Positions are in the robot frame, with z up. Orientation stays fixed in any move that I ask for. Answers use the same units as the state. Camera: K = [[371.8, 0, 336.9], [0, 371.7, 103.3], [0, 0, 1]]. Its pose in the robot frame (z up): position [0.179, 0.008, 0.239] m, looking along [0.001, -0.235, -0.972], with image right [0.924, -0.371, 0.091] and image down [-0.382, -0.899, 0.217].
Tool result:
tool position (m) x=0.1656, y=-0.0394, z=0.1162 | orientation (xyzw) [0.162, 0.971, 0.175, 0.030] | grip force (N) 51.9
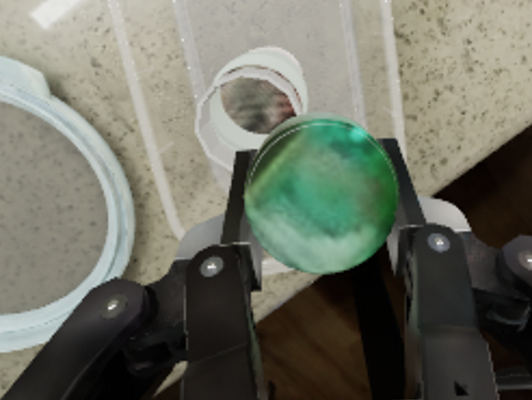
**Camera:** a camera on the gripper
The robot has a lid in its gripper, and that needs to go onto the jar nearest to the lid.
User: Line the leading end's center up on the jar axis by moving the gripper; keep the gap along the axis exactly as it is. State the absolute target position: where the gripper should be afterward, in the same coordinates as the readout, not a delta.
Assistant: x=0.1485, y=-0.0189, z=0.1162

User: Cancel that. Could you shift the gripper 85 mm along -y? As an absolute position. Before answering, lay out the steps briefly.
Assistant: Now at x=0.1656, y=-0.0394, z=0.1162
Move by x=0.0000, y=-0.0850, z=0.0000
x: 0.1656 + 0.0000 = 0.1656
y: -0.0394 - 0.0850 = -0.1244
z: 0.1162 + 0.0000 = 0.1162
Answer: x=0.1656, y=-0.1244, z=0.1162
